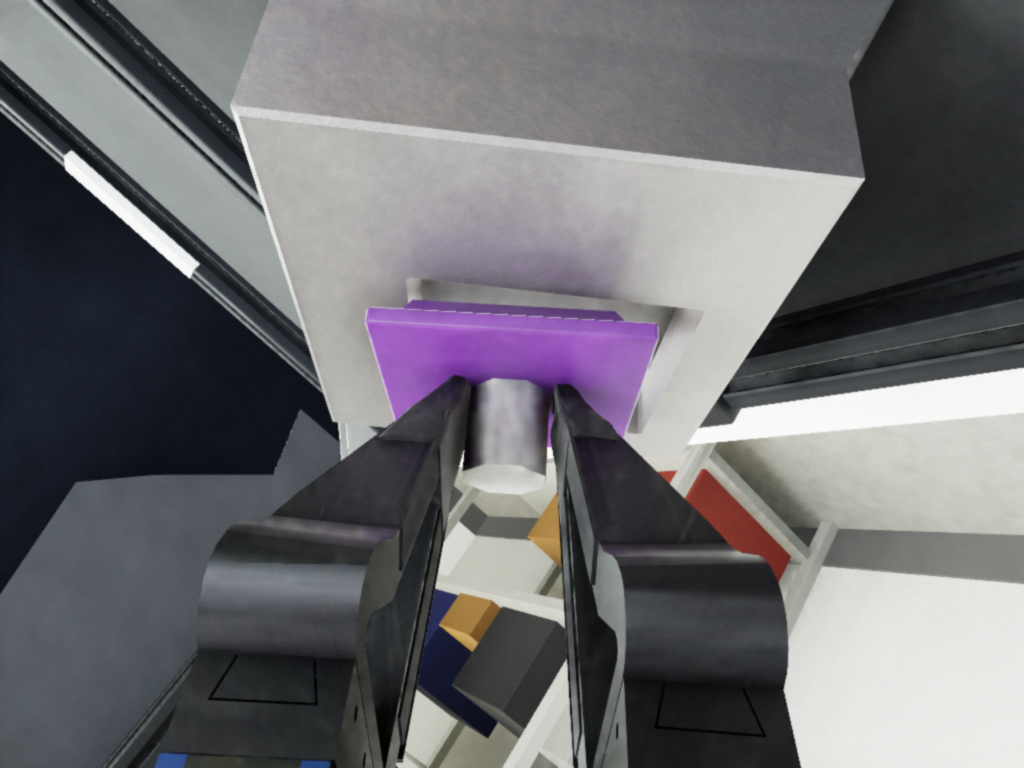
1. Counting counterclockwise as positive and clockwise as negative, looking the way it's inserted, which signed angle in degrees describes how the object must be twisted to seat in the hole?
-3°
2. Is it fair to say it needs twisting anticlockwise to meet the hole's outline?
No
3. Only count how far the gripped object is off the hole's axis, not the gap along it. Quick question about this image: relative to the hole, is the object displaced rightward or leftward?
It's displaced leftward.
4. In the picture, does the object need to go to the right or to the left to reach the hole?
It needs to go to the right.
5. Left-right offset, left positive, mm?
6.3 mm
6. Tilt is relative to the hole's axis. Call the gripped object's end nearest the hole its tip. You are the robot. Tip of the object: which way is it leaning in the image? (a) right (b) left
b
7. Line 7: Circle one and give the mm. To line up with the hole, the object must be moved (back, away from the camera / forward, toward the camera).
Back, away from the camera, 7.8 mm
